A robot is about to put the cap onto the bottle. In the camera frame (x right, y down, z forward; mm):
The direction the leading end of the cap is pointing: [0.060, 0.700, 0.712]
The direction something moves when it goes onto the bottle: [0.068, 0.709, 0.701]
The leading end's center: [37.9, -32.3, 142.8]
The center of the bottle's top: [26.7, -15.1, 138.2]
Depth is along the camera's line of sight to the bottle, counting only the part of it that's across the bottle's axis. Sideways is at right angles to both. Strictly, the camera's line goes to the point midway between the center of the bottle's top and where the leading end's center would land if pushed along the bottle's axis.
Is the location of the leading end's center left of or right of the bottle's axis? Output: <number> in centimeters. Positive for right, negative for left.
+0.8

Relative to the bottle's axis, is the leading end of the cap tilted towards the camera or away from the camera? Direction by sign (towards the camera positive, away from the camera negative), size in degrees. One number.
-1

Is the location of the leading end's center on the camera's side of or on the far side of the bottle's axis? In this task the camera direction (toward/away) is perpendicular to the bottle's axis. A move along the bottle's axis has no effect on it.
far side

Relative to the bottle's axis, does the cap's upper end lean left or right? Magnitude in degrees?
right, 1°
